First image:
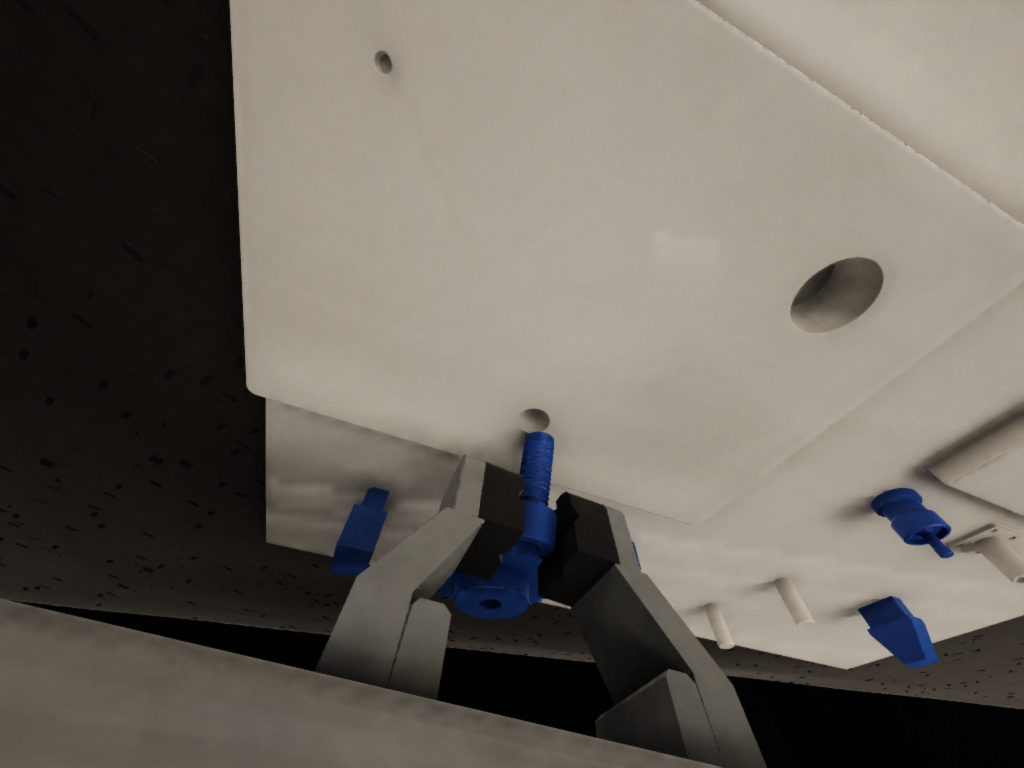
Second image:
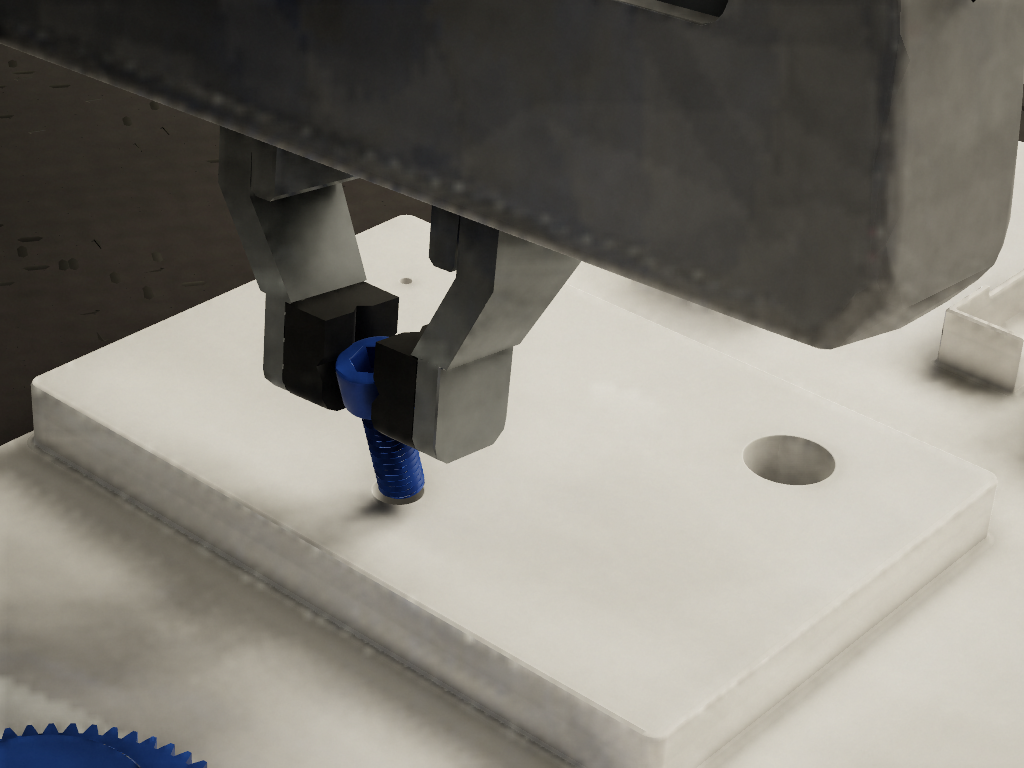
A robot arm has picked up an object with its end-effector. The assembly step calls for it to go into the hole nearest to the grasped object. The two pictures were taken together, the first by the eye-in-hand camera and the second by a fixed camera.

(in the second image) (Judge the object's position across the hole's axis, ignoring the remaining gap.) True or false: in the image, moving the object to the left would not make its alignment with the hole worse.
True
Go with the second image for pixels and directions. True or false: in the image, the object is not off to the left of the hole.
True
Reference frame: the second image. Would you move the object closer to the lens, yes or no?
No
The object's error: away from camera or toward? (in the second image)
Toward the camera.
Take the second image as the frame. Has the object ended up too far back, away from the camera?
No
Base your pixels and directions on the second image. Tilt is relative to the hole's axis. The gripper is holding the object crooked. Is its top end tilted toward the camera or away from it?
toward
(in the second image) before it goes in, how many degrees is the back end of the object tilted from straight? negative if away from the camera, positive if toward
+8.7°
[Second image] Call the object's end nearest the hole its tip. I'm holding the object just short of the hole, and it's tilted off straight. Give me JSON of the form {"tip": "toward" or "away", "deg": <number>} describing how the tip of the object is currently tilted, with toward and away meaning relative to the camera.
{"tip": "away", "deg": 8.7}
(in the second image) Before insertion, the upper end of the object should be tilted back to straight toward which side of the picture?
Right
